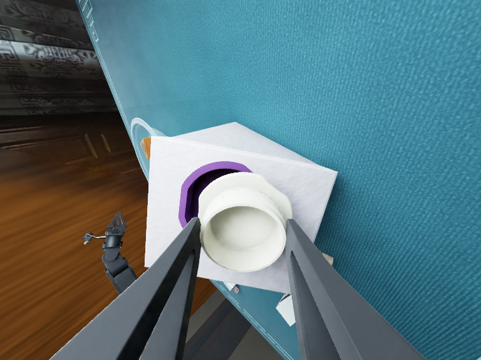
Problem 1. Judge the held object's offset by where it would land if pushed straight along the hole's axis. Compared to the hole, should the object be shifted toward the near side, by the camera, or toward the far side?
Toward the far side, 5.5 mm.
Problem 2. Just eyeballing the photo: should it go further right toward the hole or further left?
It should go further left.
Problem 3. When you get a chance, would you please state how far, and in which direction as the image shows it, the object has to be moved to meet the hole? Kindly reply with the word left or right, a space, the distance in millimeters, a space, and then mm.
left 12.8 mm
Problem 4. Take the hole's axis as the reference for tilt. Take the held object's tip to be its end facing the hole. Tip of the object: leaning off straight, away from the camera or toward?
Toward
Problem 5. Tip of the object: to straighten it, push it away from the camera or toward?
Away
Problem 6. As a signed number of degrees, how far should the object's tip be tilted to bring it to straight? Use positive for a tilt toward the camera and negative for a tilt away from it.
-7°
